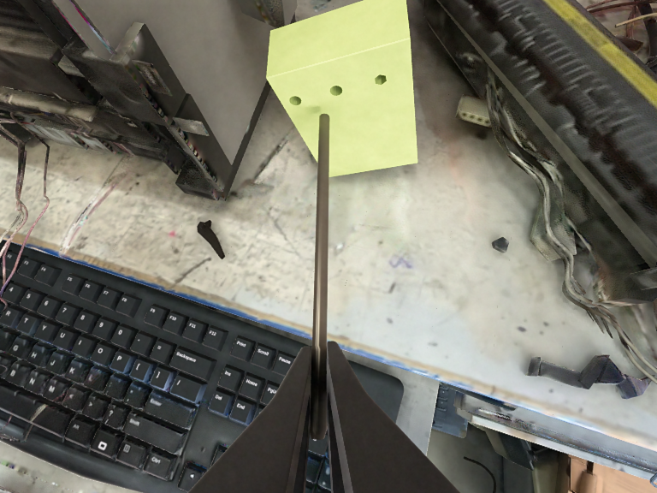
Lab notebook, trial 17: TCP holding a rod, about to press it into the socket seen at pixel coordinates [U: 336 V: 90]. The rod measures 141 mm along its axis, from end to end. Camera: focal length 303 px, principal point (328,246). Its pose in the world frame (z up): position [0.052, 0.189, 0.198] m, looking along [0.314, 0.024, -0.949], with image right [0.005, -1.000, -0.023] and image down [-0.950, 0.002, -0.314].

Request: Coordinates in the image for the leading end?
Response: (324,117)

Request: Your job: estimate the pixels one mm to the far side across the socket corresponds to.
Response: 1.6

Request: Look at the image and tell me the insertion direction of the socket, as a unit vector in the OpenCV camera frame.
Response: [0.01, -0.95, 0.31]

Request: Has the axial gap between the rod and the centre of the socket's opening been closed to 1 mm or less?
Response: no

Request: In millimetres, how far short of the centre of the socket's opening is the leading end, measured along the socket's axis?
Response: 7.7 mm

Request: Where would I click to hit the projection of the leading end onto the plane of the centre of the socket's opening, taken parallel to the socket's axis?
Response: (324,105)

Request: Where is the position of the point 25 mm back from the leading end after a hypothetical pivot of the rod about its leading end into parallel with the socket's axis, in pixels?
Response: (323,159)

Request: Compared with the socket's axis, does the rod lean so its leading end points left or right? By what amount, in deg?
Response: 0 degrees

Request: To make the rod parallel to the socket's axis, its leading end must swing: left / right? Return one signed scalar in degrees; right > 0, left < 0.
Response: 0

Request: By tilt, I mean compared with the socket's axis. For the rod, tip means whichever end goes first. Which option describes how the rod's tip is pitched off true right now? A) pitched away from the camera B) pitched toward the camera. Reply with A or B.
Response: A

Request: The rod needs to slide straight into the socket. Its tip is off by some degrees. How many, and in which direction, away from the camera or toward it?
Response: 4 degrees, away from the camera.

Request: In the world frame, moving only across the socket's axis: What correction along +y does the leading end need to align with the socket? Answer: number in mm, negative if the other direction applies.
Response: -6.0

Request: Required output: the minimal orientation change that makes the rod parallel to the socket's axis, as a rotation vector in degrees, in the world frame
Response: [0, -4, 0]

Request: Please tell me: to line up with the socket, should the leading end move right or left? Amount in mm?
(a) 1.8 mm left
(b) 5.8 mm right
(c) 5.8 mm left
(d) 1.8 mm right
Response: b

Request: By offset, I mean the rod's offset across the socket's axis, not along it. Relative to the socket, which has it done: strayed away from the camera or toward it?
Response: away

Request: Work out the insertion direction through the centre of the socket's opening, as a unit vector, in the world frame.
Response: [1.00, 0.00, 0.00]
